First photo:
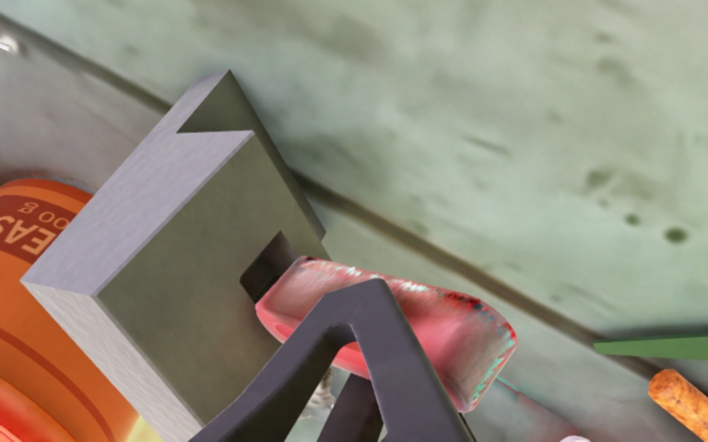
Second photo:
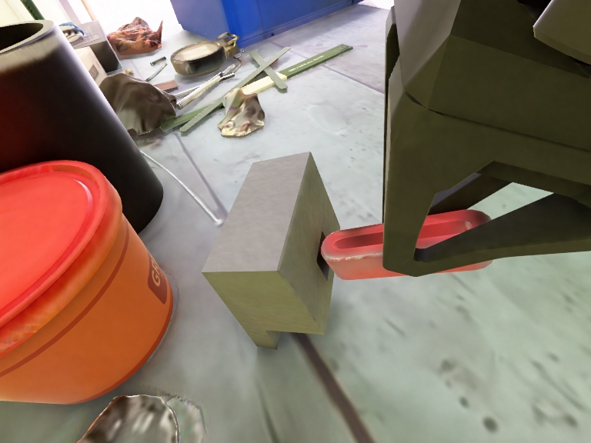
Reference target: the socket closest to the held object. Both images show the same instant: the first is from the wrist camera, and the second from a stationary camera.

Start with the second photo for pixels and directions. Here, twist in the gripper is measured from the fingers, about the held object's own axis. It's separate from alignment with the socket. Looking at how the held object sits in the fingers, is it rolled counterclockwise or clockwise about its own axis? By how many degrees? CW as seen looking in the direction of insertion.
1.1° counterclockwise
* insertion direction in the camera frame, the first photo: [-0.74, -0.05, 0.67]
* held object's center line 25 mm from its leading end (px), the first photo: (348, 319)
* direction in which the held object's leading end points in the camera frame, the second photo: [-0.87, 0.17, 0.47]
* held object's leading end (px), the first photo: (281, 298)
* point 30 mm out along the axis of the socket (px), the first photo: (366, 293)
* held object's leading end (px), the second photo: (327, 256)
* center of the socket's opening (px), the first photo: (277, 280)
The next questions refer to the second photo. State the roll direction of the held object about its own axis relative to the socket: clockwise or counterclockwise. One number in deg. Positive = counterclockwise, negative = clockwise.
1.3
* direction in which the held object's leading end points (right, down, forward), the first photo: [-0.66, -0.12, 0.74]
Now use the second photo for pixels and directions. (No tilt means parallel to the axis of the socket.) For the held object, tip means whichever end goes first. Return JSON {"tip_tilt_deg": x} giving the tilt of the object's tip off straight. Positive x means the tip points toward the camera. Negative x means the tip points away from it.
{"tip_tilt_deg": -5.0}
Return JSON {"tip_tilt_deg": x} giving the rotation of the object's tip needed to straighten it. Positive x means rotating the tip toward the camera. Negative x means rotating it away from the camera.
{"tip_tilt_deg": 5.0}
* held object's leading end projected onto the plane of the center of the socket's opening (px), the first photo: (274, 297)
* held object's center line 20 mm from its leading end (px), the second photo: (369, 251)
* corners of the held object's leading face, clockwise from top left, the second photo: (321, 238), (334, 257), (333, 274), (318, 255)
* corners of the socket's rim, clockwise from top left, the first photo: (280, 229), (312, 280), (273, 330), (237, 279)
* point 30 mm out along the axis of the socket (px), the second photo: (388, 253)
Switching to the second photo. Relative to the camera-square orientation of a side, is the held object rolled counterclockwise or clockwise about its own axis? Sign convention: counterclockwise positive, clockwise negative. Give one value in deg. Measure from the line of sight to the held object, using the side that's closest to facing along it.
-35.0
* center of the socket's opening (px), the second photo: (324, 255)
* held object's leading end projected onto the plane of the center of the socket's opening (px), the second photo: (321, 256)
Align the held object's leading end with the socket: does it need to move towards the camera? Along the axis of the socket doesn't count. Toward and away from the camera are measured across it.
no
